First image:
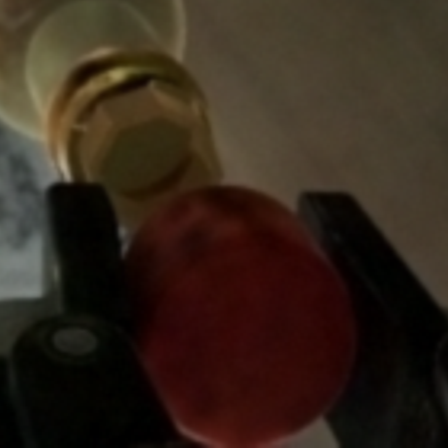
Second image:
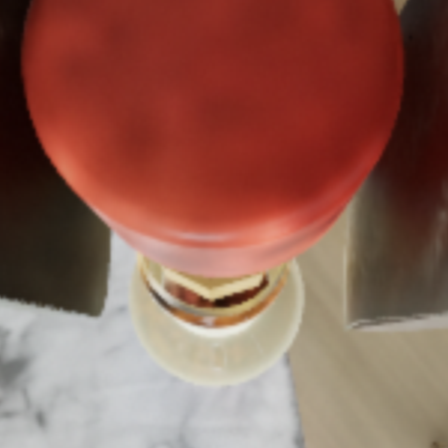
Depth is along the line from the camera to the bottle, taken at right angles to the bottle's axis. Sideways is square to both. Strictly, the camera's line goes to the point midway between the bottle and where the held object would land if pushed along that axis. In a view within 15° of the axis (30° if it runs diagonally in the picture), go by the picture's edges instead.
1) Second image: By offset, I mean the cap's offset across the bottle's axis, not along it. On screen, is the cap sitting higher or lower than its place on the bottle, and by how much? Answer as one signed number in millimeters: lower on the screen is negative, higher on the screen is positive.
-2 mm

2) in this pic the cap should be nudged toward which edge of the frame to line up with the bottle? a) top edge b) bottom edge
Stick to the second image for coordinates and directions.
a

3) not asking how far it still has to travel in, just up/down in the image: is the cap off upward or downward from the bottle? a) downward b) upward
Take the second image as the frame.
a

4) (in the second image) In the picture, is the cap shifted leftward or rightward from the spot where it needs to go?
It's shifted rightward.

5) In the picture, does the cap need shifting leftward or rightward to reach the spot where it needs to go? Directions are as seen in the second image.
It needs shifting leftward.
